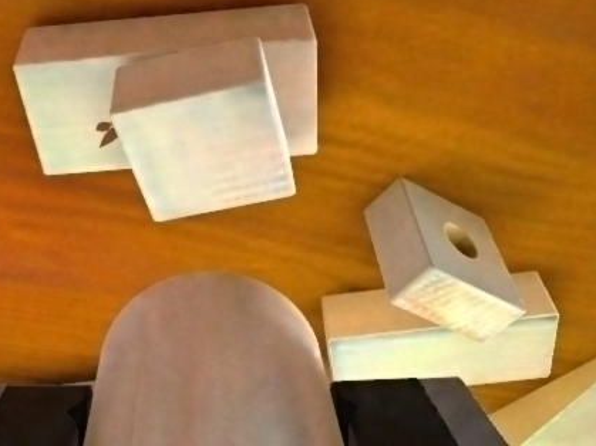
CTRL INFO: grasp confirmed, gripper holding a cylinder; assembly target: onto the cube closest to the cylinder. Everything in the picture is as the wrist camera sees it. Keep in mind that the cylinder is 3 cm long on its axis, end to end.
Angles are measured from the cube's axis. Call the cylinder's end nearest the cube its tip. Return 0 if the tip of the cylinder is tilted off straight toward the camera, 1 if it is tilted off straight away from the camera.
1

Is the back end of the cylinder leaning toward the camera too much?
Yes

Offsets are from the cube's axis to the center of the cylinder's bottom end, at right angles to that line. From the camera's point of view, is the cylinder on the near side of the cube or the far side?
The near side.
